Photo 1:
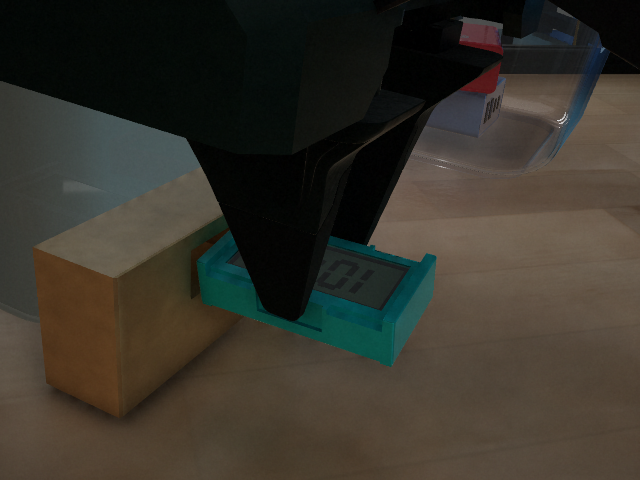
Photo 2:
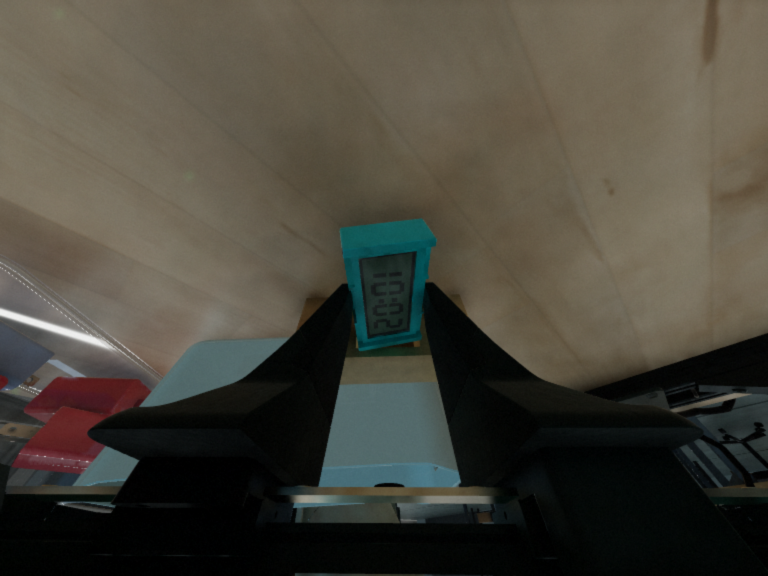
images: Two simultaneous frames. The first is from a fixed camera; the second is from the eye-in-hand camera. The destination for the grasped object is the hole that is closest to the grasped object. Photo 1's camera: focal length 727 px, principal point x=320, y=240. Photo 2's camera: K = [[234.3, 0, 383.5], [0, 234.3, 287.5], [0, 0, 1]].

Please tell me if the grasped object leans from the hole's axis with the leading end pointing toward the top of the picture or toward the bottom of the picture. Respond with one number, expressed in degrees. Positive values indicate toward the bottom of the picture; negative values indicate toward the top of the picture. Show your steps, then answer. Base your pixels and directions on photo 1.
Leading end at x=228, y=253
50 mm back along its center line: x=375, y=297
If it were straight, that would be at x=373, y=303
The difference has a component of 5.5 px toward the top of the picture
At about 3.48 px/mm, that's 5.5 / 3.48 = 1.6 mm
Its rear end leans asin(1.6 / 50) = 2° that way, so its leading end points toward the bottom of the picture
Final answer: 2
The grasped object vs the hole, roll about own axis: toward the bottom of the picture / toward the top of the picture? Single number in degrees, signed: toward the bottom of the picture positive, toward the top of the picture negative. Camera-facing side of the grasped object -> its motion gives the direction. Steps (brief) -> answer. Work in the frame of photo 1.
Across its leading end, its midline runs from x=226, y=232 to x=230, y=273
Matched to the hole, that would run from x=228, y=230 to x=228, y=275
So it's rolled about 10° toward the bottom of the picture
Final answer: 10
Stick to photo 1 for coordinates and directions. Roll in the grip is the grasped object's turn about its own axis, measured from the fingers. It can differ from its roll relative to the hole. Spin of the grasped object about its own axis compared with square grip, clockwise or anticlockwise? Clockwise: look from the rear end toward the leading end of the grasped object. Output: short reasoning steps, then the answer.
Across its leading end, its midline runs from x=226, y=232 to x=230, y=273
Square in the fingers, that would run from x=229, y=229 to x=227, y=276
So it's rolled about 12° anticlockwise
Final answer: anticlockwise
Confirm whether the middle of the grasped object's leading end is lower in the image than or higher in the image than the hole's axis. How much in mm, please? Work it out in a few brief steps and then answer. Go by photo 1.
Leading end at x=228, y=253, hole at x=223, y=253
Gap along the axis ≈ 1.9 mm
Pushed straight in, it lands at x=223, y=251
Its miss has a component of 2.2 px toward the top of the picture
Scale that way ≈ 3.18 px/mm
Offset = 2.2 / 3.18 = 0.7 mm
Final answer: higher, 0.7 mm
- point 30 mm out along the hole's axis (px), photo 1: x=306, y=282
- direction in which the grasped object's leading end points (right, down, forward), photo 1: [-0.89, -0.25, 0.38]
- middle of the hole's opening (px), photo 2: x=387, y=334
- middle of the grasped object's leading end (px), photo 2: x=387, y=333
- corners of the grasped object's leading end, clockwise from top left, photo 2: x=355, y=327, x=413, y=317, x=421, y=340, x=359, y=351
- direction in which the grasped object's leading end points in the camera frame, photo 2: [0.02, 0.73, 0.68]
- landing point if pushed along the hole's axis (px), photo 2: x=387, y=335
